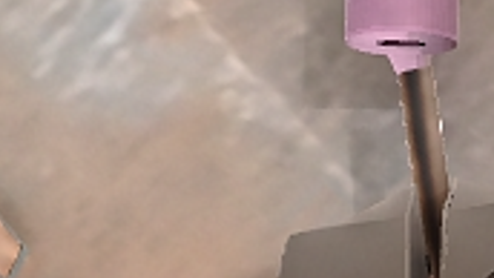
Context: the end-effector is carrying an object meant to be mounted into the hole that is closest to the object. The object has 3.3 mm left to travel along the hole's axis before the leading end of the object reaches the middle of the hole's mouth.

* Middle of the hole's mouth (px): (401, 43)
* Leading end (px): (414, 69)
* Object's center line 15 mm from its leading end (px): (433, 185)
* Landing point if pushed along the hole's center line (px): (415, 44)

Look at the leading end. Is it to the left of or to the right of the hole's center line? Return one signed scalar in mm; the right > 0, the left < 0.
2

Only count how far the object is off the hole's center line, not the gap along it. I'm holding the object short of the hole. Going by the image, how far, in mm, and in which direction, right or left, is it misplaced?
2 mm, right

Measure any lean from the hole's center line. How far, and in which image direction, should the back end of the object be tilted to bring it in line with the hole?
10.0° to the left

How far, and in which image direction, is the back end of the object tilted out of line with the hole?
10.0° to the right
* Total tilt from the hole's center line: 10.2 deg
